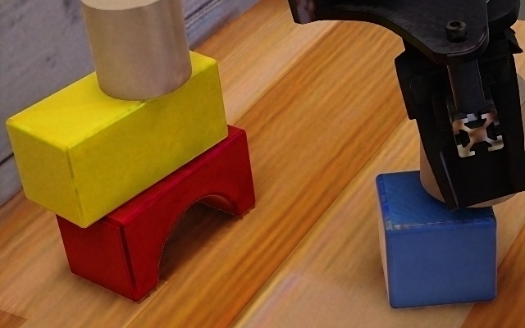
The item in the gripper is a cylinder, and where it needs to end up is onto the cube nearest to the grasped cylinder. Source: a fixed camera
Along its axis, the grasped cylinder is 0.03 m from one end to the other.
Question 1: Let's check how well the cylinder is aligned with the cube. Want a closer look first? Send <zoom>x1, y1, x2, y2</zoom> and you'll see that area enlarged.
<zoom>285, 80, 525, 320</zoom>
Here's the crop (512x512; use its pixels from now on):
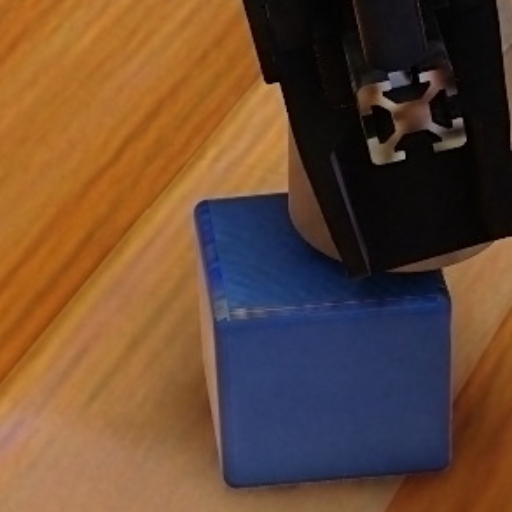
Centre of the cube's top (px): [317, 244]
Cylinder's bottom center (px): [398, 209]
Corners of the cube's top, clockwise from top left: [192, 196], [412, 174], [452, 296], [215, 320]
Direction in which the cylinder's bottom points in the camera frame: [0.09, 0.82, 0.56]
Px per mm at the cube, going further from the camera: 4.3
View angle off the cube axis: 55 deg
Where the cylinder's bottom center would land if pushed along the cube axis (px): [398, 226]
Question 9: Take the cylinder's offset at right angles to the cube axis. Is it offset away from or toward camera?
Away
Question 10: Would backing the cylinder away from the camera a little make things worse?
Yes
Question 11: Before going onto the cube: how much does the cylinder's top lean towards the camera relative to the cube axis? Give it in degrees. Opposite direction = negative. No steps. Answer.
1
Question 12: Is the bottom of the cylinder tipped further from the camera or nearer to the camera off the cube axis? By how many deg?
1 deg further
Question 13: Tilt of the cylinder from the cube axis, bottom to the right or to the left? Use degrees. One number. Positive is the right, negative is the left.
-2
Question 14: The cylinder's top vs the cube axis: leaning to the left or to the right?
Right
